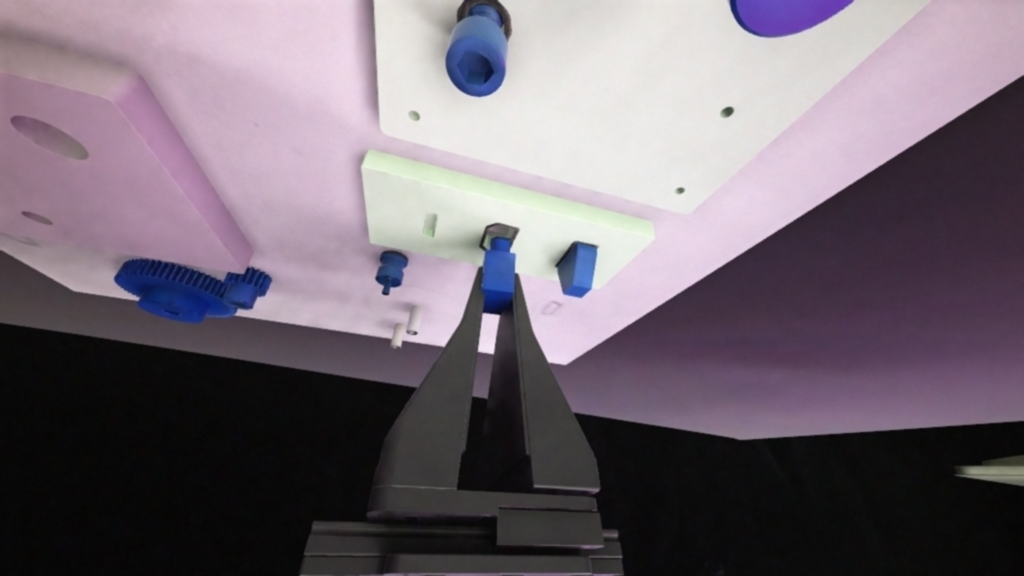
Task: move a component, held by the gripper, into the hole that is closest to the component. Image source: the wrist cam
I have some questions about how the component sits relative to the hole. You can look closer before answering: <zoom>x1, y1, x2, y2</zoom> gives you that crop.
<zoom>430, 220, 570, 360</zoom>
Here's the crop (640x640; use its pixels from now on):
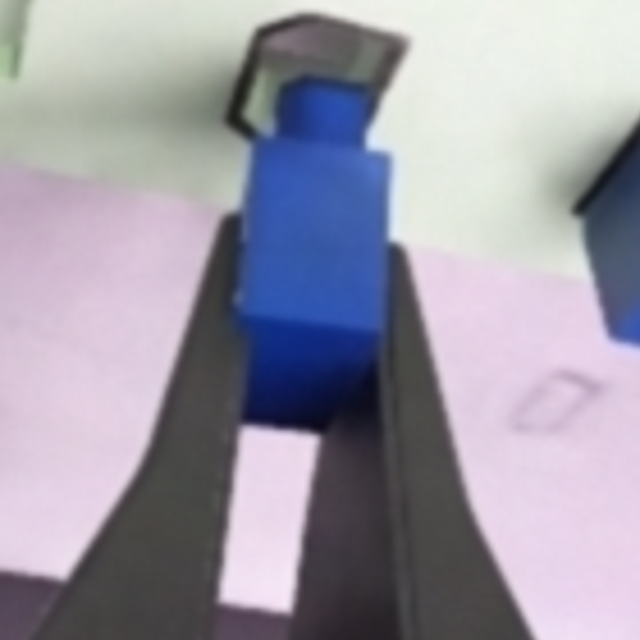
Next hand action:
Twist the component 6 degrees clockwise, as seen from its tail end. Then guide it straight in.
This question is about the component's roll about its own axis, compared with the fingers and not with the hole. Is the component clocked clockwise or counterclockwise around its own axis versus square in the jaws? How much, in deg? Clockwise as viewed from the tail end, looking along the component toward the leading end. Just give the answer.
6 degrees counterclockwise
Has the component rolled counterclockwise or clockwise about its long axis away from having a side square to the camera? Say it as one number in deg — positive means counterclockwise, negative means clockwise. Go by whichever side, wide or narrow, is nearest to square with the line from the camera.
-6
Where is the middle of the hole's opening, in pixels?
[310, 91]
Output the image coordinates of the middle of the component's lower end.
[312, 130]
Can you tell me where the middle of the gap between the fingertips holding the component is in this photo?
[306, 270]
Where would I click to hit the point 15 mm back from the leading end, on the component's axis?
[301, 266]
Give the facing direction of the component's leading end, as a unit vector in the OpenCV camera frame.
[0.04, -0.87, 0.49]
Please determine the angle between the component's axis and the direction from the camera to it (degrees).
55
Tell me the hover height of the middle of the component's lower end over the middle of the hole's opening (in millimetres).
4.3
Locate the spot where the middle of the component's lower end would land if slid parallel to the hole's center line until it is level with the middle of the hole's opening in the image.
[315, 93]
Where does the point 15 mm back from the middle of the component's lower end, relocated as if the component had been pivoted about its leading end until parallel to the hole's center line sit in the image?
[298, 268]
